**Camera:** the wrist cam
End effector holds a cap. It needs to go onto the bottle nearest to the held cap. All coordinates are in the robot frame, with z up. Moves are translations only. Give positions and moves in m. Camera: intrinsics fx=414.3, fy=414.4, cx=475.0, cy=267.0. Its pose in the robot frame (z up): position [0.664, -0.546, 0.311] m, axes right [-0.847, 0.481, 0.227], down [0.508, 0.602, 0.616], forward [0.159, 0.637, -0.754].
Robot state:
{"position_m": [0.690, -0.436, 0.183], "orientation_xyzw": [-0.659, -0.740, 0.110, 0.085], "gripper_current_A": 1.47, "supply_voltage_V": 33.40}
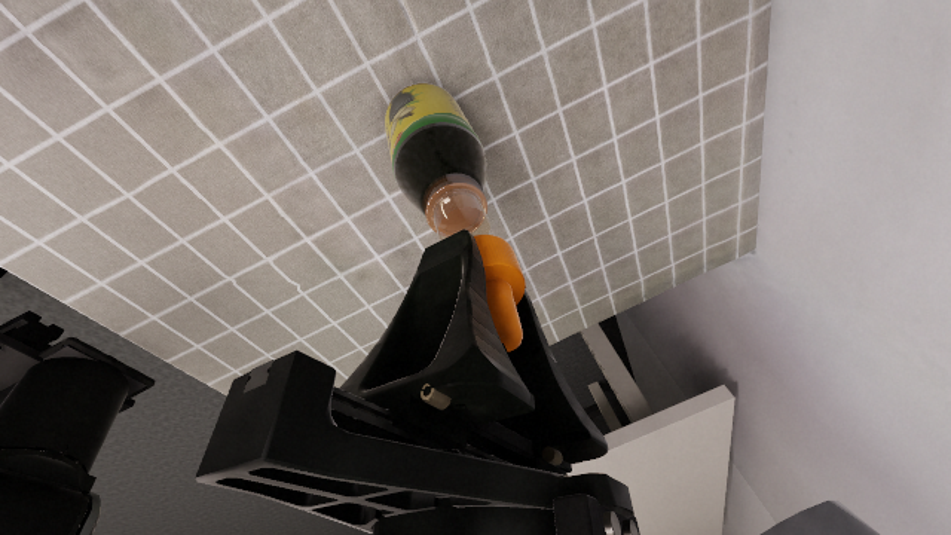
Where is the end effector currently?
[0.690, -0.436, 0.183]

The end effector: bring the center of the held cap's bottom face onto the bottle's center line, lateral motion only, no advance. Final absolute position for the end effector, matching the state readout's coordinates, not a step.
[0.691, -0.434, 0.183]
